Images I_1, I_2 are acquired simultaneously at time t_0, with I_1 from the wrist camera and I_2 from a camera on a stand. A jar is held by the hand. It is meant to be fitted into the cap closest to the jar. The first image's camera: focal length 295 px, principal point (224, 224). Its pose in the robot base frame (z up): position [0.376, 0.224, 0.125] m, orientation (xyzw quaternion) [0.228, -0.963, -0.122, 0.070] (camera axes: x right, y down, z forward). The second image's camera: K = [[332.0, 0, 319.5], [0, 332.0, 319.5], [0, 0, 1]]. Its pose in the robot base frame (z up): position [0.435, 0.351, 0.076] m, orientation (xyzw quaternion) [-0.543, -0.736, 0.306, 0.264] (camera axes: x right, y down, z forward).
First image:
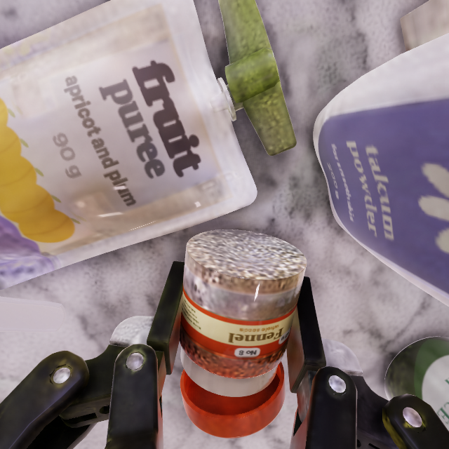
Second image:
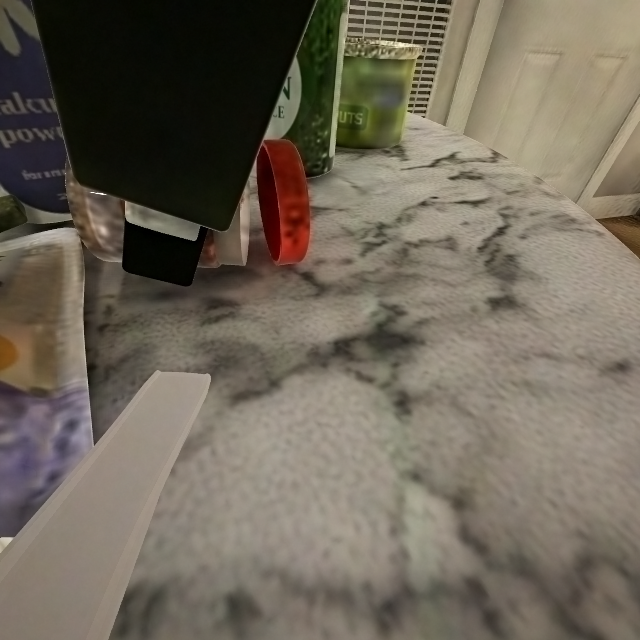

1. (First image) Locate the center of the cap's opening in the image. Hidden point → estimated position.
(231, 372)

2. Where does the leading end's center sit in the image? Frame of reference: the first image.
(229, 354)

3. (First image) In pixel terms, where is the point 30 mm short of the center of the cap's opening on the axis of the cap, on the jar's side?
(223, 310)

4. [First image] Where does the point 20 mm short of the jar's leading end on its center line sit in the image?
(235, 314)

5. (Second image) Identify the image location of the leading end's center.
(245, 210)

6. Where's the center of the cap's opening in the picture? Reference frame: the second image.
(268, 206)

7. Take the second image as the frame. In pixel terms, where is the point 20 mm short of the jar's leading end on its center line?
(188, 206)

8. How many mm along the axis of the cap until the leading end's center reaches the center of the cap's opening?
8.3 mm

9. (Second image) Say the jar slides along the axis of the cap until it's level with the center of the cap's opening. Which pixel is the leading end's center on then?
(268, 208)

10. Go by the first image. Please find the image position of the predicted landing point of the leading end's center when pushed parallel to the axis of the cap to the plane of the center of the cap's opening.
(231, 371)

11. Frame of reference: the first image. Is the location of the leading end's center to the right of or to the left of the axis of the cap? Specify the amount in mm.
0.1 mm left

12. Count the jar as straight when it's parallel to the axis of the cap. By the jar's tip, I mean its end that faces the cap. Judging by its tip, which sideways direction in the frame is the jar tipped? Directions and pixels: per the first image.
Left

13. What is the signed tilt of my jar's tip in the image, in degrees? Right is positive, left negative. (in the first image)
-14°

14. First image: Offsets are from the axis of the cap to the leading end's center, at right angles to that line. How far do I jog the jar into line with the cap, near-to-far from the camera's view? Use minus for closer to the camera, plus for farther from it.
-0.7 mm

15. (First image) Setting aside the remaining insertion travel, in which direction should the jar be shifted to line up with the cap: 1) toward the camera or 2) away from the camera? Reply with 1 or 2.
1

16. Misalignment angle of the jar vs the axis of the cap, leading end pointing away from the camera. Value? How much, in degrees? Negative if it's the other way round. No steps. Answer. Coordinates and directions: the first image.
4

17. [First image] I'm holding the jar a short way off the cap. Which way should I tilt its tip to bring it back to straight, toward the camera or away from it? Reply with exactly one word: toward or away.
toward
